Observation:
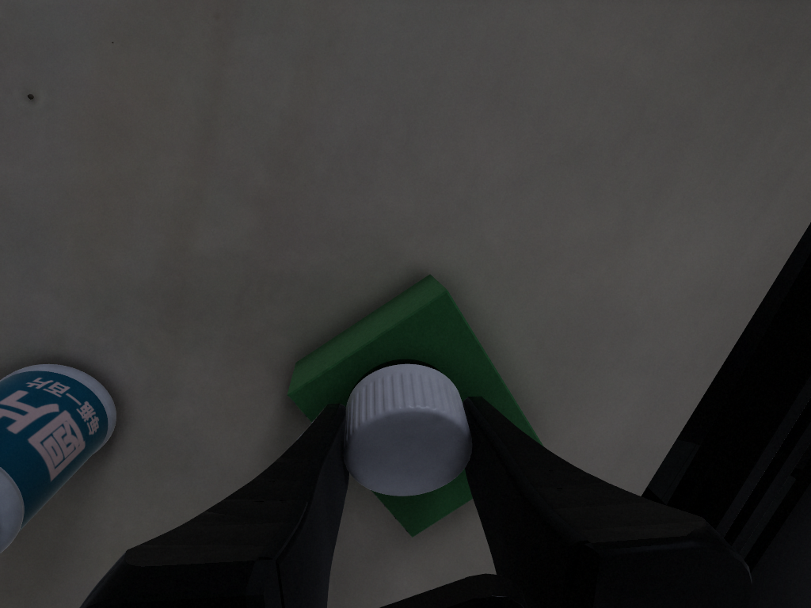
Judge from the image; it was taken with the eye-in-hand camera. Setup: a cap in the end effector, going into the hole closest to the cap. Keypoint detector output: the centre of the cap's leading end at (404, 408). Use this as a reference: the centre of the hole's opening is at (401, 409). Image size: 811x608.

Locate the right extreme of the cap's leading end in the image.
(460, 397)
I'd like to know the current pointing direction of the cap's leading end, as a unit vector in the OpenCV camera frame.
[-0.08, -0.48, 0.87]
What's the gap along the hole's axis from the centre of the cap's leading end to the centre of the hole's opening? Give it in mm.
9.8 mm
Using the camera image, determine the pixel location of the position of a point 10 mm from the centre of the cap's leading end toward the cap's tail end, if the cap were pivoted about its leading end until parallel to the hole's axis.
(409, 427)
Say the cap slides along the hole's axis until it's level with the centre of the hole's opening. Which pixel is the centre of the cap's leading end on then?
(399, 393)
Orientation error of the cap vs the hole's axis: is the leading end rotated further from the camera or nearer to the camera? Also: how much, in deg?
11° nearer
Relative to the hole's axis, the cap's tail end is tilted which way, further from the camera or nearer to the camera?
further
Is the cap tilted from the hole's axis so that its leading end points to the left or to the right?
right
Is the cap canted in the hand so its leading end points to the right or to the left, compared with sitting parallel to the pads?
left
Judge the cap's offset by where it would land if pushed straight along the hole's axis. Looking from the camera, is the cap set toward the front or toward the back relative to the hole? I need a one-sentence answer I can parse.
It is set toward the front.
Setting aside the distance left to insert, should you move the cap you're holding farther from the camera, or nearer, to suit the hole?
Farther
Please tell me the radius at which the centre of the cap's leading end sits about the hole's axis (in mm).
6.5
